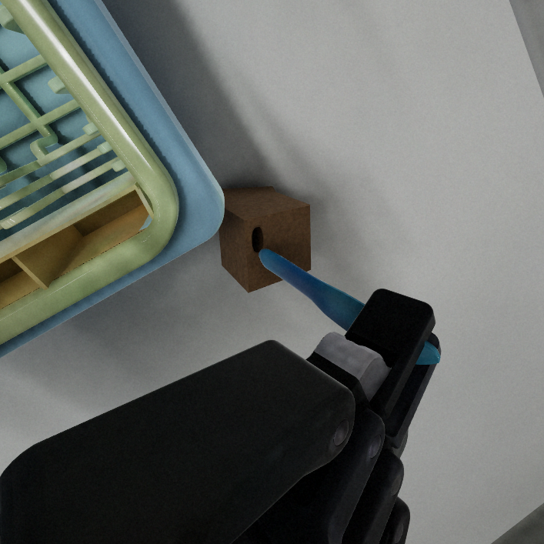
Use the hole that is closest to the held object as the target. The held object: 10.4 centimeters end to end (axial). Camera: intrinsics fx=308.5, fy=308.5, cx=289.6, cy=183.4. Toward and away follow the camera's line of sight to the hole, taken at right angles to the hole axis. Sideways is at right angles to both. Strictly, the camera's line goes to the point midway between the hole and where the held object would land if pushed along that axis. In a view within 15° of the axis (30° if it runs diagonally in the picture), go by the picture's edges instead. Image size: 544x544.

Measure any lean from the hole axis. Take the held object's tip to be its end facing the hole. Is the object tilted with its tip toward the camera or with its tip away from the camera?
It's tilted 3° with its tip toward the camera.
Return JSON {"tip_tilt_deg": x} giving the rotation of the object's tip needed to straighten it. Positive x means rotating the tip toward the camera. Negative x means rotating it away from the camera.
{"tip_tilt_deg": -3}
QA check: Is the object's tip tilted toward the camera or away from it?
The tip is tilted 3° toward the camera.
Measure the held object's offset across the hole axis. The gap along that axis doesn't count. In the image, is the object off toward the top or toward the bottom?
Bottom
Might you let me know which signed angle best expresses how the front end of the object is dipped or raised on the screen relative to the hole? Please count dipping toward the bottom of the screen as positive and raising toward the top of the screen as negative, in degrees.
+3°
